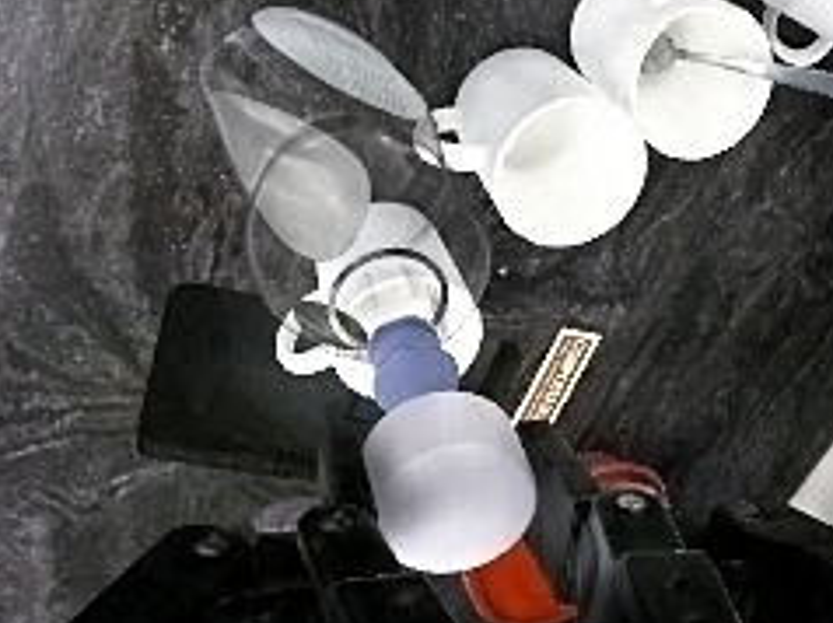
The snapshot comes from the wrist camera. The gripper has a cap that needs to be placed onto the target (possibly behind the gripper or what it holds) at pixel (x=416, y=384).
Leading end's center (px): [439, 457]
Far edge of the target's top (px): [427, 415]
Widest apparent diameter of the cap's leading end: 160 px
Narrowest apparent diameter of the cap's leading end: 123 px
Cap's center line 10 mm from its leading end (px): [449, 489]
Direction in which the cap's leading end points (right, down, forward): [-0.08, -0.46, 0.89]
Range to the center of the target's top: 19.3 cm
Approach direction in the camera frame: [-0.12, -0.55, 0.82]
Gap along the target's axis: 28 mm
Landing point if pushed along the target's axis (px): [411, 371]
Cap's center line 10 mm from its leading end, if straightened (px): [450, 493]
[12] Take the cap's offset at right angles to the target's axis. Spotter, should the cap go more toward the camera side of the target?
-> No
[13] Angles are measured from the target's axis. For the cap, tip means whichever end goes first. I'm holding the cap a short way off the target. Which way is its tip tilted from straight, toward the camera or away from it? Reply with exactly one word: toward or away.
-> away
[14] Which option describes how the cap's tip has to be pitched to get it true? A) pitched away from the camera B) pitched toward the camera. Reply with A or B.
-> B
